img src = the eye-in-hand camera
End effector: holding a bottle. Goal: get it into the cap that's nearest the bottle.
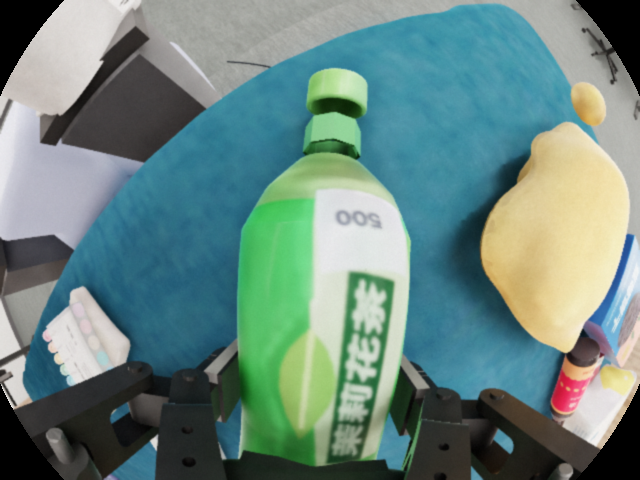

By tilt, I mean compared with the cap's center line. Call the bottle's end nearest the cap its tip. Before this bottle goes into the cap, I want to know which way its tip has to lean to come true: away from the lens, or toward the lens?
Toward the lens
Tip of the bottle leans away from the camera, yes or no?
Yes
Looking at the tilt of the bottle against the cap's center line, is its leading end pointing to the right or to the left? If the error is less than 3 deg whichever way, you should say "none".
none
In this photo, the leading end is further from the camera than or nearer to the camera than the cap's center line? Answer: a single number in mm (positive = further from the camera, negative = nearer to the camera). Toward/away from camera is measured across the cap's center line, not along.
-5.7
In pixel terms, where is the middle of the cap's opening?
[336, 109]
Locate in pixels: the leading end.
[333, 128]
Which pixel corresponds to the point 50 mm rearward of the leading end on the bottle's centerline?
[325, 232]
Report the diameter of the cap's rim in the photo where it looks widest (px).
54 px
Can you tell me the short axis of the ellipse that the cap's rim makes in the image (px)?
22 px
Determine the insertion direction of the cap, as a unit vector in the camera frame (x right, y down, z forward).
[0.09, -0.99, -0.10]
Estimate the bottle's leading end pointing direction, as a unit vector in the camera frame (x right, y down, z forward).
[0.08, -0.98, 0.16]
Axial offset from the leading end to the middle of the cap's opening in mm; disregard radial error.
13.1 mm
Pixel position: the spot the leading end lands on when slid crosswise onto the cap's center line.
[334, 132]
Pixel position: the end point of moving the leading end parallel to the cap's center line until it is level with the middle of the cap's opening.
[335, 104]
